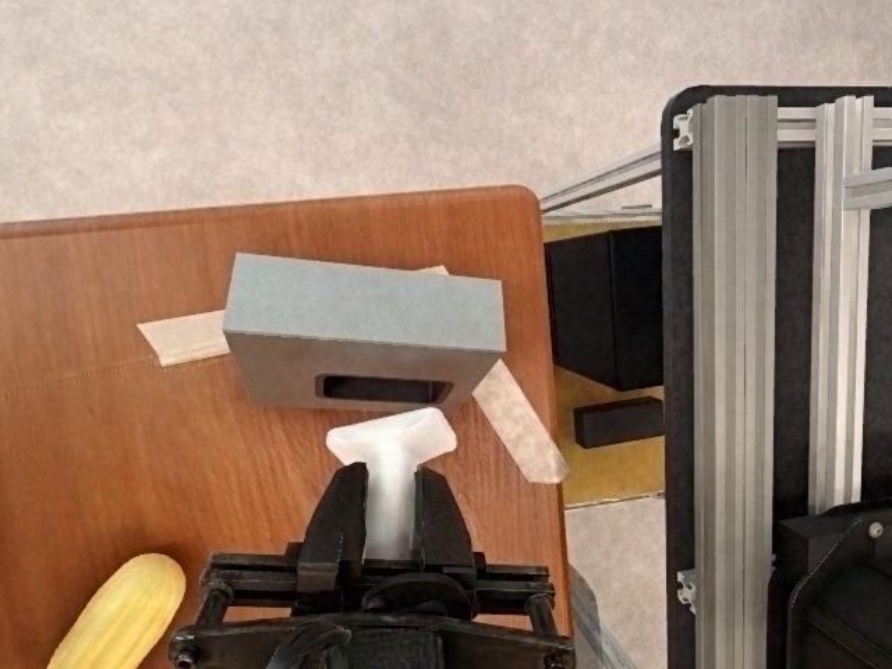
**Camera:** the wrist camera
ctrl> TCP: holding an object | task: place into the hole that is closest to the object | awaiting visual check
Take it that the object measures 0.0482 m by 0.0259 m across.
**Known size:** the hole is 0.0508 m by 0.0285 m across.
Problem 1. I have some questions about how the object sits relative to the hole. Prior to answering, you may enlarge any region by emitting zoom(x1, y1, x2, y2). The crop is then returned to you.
zoom(260, 280, 600, 620)
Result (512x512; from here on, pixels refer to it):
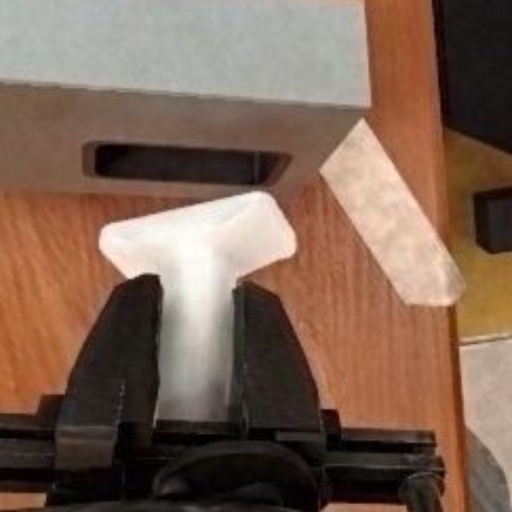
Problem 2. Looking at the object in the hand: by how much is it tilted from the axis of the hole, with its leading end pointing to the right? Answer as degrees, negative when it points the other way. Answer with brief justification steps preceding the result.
Leading end at [199, 232]
30 mm back along its center line: [194, 338]
If it were straight, that would be at [195, 349]
The difference has a component of 2.2 px to the left
At about 4.08 px/mm, that's 2.2 / 4.08 = 0.5 mm
Its rear end leans asin(0.5 / 30) = 1° that way, so its leading end points to the right
So: 1
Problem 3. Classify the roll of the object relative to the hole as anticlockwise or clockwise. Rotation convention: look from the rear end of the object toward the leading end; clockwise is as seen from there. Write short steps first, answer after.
Across its leading end, its midline runs from [117, 249] to [284, 214]
Matched to the hole, that would run from [107, 224] to [287, 240]
So it's rolled about 31° anticlockwise
So: Anticlockwise
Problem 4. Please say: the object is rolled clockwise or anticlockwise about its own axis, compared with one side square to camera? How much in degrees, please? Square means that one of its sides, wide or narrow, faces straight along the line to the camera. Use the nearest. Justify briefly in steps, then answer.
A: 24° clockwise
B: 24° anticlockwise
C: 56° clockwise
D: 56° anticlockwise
Across its leading end, its midline runs from [117, 249] to [284, 214]
Square to the camera, that would run from [107, 229] to [288, 234]
So it's rolled about 24° anticlockwise
So: B
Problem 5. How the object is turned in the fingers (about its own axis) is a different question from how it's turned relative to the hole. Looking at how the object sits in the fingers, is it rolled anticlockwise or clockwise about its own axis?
Anticlockwise
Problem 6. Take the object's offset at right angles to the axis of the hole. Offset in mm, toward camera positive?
7.0 mm
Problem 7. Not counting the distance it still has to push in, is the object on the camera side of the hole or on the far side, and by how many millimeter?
On the camera side, 7.0 mm.
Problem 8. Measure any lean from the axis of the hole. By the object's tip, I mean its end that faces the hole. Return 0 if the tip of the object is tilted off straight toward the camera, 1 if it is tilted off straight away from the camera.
1
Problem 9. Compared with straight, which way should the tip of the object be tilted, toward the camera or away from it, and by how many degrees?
Toward the camera, 18°
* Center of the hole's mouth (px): [186, 166]
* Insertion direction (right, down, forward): [-0.01, -0.90, 0.43]
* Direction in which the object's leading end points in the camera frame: [-0.03, -0.73, 0.68]
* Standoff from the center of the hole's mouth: 21.1 mm
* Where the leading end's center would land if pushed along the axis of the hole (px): [201, 158]
